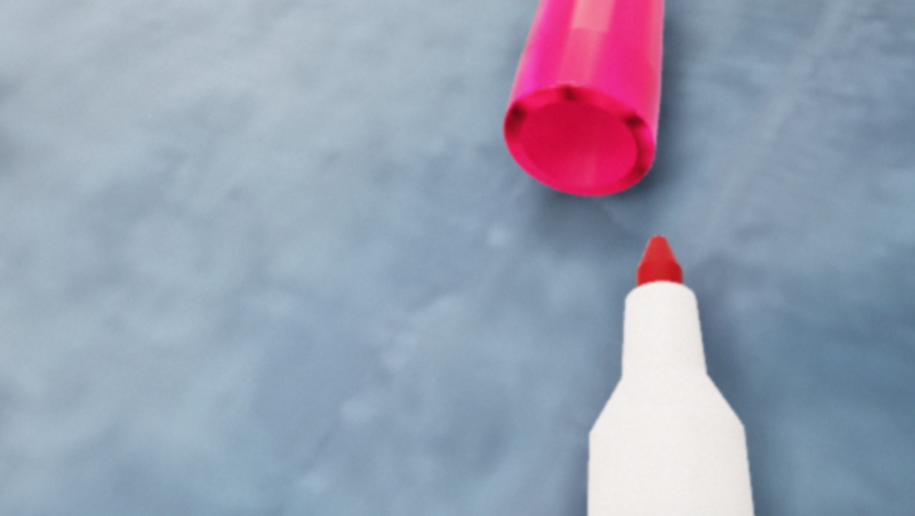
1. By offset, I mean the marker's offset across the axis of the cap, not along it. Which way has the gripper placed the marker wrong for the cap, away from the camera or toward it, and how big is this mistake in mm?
Toward the camera, 3.6 mm.
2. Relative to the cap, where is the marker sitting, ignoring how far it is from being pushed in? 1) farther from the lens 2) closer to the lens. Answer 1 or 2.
2
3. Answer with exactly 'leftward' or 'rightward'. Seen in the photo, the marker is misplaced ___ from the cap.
rightward
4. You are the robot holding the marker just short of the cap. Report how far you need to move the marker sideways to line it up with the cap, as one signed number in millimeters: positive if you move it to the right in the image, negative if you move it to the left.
-9.3 mm
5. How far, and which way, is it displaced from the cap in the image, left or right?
9.3 mm right
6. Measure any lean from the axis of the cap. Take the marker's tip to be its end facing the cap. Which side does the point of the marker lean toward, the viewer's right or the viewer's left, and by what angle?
The viewer's left, 6°
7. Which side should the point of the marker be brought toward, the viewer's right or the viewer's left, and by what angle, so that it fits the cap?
The viewer's right, 6°
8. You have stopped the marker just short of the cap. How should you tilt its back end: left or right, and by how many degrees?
Left, 6°
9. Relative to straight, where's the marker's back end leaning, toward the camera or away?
It's leaning toward the camera.
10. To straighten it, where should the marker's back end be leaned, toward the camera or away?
It should be leaned away from the camera.
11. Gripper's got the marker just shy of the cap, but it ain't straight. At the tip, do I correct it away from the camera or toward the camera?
Toward
